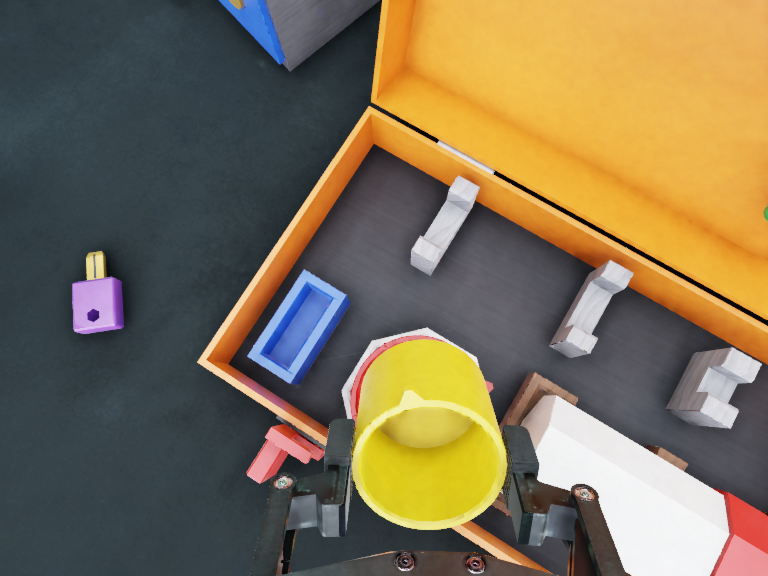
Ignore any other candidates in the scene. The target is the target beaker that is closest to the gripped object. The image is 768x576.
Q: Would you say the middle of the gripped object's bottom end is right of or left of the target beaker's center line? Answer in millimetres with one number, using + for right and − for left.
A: 1.6
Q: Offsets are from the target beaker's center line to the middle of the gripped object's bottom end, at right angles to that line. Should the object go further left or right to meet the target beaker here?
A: left
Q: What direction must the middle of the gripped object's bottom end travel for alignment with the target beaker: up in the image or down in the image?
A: down
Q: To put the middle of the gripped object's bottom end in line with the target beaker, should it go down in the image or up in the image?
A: down
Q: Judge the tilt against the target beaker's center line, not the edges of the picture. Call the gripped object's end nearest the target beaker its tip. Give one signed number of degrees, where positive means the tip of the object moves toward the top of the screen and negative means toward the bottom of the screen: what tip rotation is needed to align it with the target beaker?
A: -30.6
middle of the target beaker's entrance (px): (417, 402)
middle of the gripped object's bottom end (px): (423, 396)
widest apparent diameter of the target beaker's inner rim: 126 px
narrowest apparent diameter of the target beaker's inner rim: 120 px
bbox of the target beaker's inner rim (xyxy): [357, 341, 478, 465]
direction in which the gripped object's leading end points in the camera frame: [0.03, -0.33, 0.94]
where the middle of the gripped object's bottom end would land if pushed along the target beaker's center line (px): (421, 396)
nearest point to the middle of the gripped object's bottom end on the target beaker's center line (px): (419, 403)
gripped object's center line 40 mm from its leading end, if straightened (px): (429, 396)
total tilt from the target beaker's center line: 30.6 deg
